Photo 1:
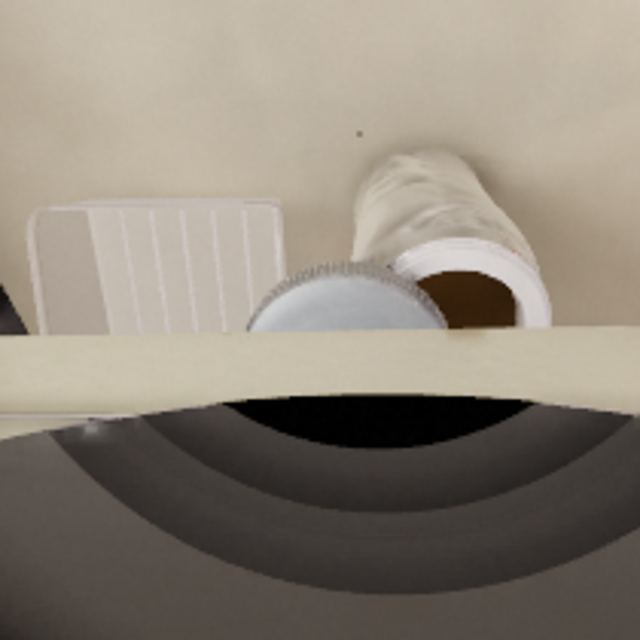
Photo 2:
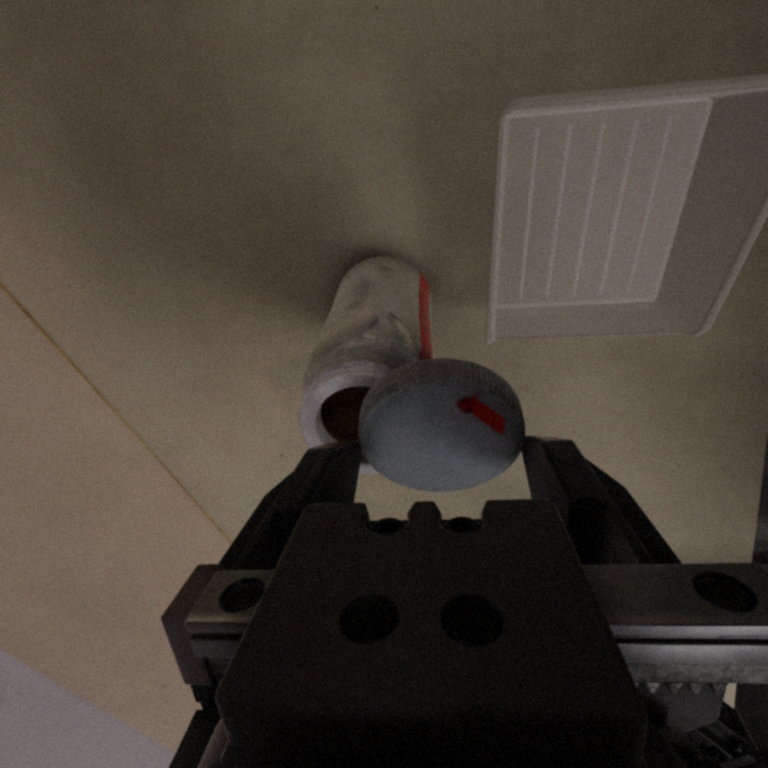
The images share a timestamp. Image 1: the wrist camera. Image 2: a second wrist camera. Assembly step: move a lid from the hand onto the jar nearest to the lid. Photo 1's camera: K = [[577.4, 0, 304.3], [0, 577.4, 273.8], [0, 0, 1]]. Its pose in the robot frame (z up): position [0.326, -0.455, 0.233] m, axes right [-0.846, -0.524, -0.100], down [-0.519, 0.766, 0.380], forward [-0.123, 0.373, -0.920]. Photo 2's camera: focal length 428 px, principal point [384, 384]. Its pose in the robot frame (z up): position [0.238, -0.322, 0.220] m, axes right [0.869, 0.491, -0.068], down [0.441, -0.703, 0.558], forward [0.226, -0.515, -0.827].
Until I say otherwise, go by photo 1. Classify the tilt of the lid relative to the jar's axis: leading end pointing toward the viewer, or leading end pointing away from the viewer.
Away
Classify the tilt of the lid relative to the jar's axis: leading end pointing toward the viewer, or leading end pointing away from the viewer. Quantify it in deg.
Away, 5°
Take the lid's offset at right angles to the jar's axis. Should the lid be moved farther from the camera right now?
No
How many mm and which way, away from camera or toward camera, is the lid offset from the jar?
2.6 mm away from the camera.
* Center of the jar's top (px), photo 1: [454, 335]
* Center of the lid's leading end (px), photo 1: [346, 361]
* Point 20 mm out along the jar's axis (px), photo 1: [468, 381]
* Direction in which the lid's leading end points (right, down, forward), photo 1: [0.10, -0.29, 0.95]
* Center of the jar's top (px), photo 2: [362, 429]
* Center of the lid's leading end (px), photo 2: [439, 421]
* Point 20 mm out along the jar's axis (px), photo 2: [355, 472]
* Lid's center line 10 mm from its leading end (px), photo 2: [440, 445]
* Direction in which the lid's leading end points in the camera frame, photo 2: [0.07, -0.63, 0.77]
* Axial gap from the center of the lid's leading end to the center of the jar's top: 3.5 mm
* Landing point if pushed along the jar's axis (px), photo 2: [438, 415]
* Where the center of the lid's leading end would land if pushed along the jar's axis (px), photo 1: [346, 353]
